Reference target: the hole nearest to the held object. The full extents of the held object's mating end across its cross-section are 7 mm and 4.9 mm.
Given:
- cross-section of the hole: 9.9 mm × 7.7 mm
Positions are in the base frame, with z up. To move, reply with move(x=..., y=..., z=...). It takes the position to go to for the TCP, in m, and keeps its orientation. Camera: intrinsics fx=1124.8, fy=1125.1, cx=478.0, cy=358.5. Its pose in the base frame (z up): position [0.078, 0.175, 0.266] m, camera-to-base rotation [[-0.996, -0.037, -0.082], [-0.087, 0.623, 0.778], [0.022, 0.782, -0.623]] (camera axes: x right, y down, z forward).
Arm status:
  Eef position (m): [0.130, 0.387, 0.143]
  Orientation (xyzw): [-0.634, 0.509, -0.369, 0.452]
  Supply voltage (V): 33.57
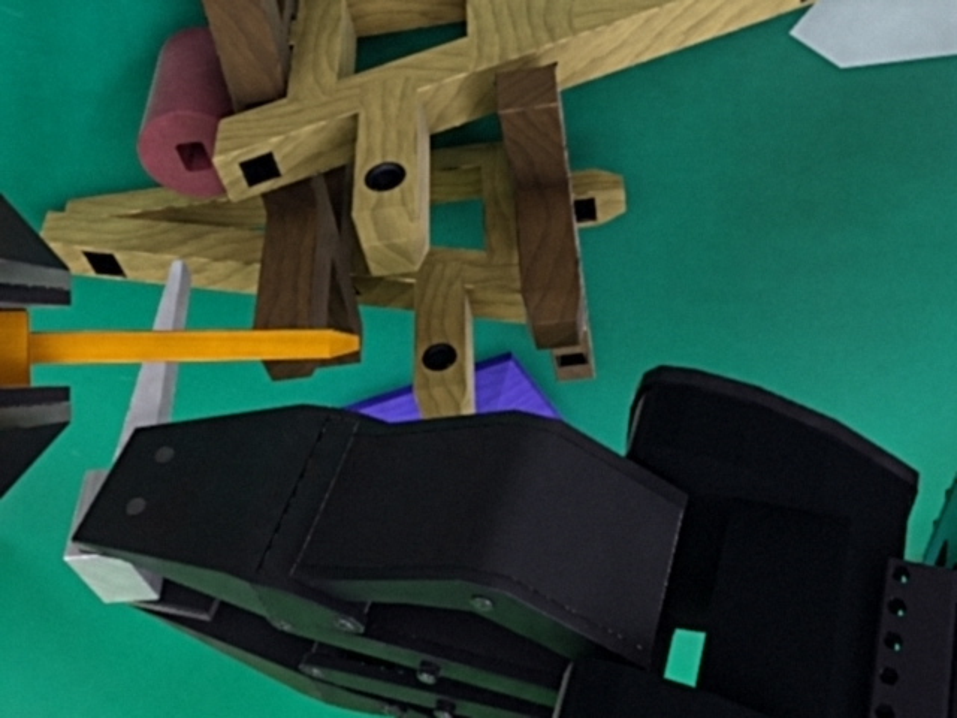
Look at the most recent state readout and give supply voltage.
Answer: 33.57 V
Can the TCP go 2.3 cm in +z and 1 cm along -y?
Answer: move(x=0.130, y=0.377, z=0.166)
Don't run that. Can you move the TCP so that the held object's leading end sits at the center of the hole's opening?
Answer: move(x=0.131, y=0.381, z=0.108)
